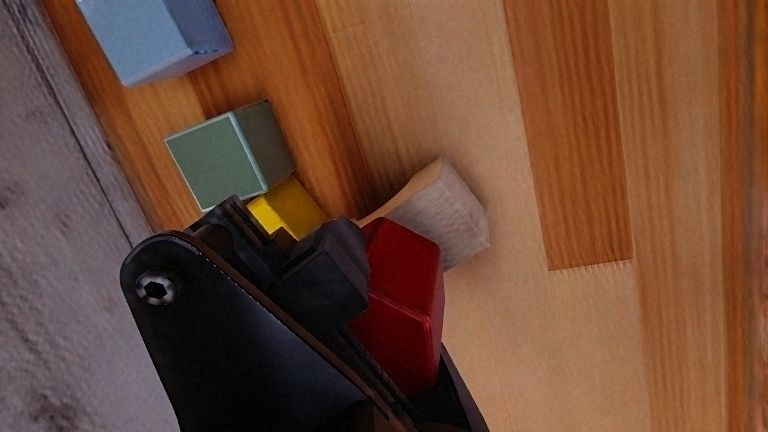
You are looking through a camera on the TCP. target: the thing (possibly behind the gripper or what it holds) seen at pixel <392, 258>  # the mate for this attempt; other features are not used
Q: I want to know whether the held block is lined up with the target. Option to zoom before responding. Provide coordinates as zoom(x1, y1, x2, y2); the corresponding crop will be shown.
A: zoom(290, 70, 650, 430)
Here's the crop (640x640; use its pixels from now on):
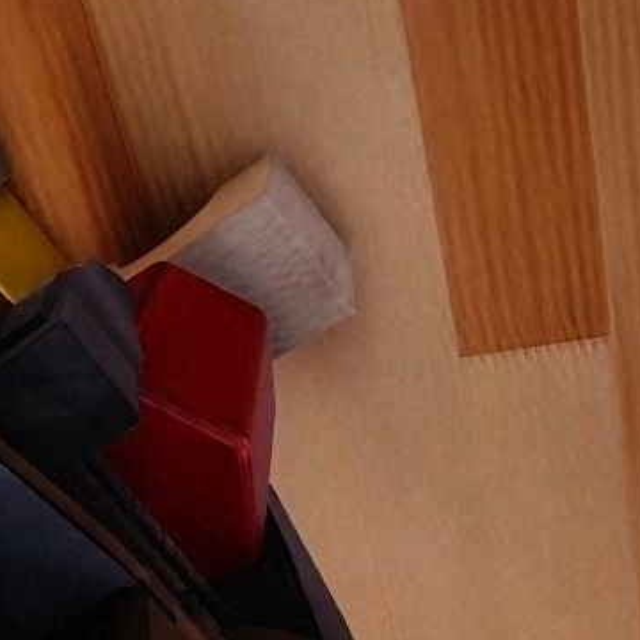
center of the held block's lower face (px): (172, 362)
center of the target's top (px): (181, 335)
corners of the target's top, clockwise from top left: (23, 353), (264, 191), (357, 314), (112, 454)
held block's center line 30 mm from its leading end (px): (138, 457)
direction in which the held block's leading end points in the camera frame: [0.18, -0.37, 0.91]
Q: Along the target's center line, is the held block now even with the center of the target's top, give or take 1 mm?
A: no
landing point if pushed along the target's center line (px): (178, 342)
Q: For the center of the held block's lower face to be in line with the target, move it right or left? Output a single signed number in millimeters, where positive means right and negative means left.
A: 0.0
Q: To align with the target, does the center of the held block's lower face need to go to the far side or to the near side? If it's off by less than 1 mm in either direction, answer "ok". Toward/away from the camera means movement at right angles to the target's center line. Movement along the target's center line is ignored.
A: near side
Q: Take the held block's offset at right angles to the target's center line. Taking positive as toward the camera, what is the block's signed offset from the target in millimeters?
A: -1.9 mm
